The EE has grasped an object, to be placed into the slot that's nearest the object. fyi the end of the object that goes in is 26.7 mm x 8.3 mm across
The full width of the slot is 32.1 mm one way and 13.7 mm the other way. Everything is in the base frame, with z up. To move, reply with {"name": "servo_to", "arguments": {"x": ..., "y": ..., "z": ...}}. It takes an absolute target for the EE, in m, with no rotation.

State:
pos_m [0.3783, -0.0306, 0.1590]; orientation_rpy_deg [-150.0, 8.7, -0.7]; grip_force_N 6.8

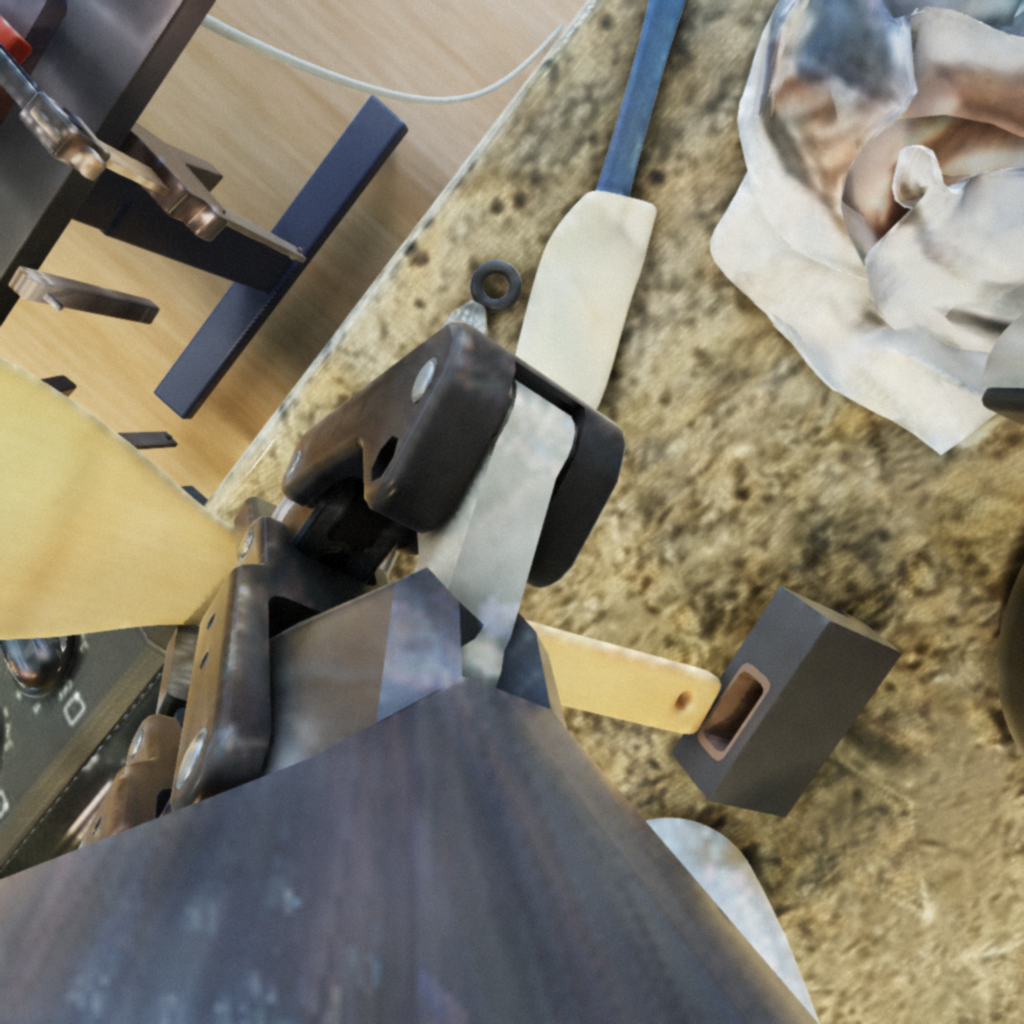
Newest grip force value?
6.8 N

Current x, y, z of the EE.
[0.3783, -0.0306, 0.1590]
